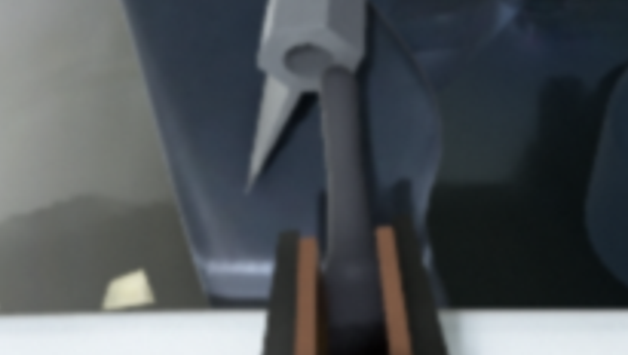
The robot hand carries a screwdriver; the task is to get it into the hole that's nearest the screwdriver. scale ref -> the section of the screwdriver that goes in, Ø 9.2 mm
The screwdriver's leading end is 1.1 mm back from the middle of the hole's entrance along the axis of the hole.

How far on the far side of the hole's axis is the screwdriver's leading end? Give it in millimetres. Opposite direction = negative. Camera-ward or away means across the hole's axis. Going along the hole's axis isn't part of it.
+1.1
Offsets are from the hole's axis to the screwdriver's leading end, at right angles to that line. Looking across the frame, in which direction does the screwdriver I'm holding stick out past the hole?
To the right.
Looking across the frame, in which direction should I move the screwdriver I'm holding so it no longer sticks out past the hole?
To the left.
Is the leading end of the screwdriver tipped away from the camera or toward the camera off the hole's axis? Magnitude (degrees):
0°
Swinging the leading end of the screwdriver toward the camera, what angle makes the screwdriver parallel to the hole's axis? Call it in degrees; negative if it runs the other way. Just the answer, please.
0
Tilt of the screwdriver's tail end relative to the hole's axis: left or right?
right
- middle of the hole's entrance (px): (309, 61)
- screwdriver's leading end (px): (336, 70)
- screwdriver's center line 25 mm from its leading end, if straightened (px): (330, 163)
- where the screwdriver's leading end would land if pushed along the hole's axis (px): (336, 67)
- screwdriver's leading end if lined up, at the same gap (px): (309, 65)
